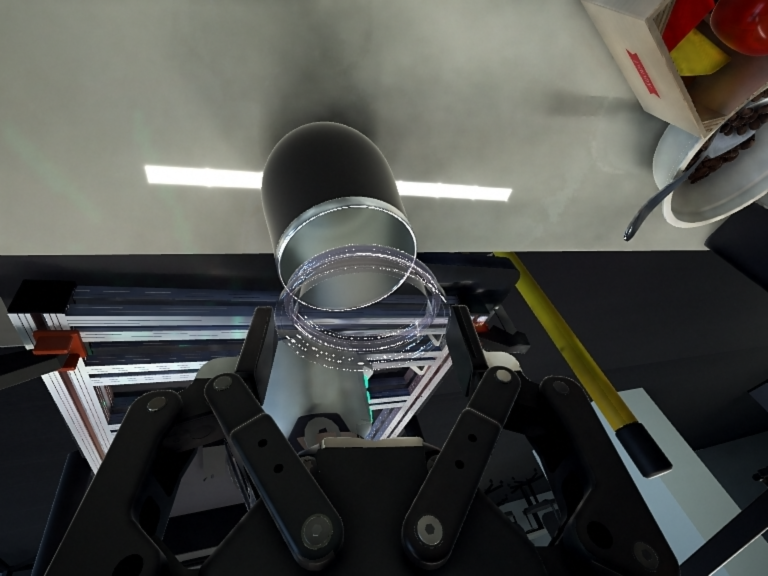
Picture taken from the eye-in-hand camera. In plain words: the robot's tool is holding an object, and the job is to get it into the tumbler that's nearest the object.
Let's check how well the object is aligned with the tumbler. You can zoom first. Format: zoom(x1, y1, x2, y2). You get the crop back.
zoom(190, 90, 520, 420)
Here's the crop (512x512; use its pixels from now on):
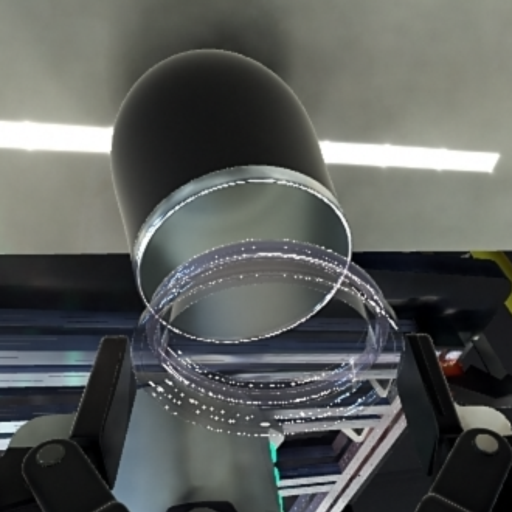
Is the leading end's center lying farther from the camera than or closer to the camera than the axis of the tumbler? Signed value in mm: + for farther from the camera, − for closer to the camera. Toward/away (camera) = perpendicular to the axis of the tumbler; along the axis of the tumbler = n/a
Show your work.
Leading end at x=269, y=323, tumbler at x=248, y=271
Gap along the axis ≈ 33.6 mm
Pushed straight in, it lands at x=247, y=252
Its miss has a component of 18.2 px closer to the camera
Scale that way ≈ 2.08 px/mm
Offset = 18.2 / 2.08 = 8.8 mm
Answer: -8.8
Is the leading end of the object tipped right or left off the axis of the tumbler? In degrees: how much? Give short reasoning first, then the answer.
Leading end at x=269, y=323
10 mm back along its center line: x=269, y=348
If it were straight, that would be at x=276, y=347
The difference has a component of 7.0 px left
At about 3.38 px/mm, that's 7.0 / 3.38 = 2.1 mm
Its back end leans asin(2.1 / 10) = 12° that way, so its leading end points right
Answer: Right, 12 degrees
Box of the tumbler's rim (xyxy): [140, 182, 347, 340]
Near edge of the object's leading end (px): x=245, y=238
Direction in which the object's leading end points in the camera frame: [-0.05, -0.74, 0.67]
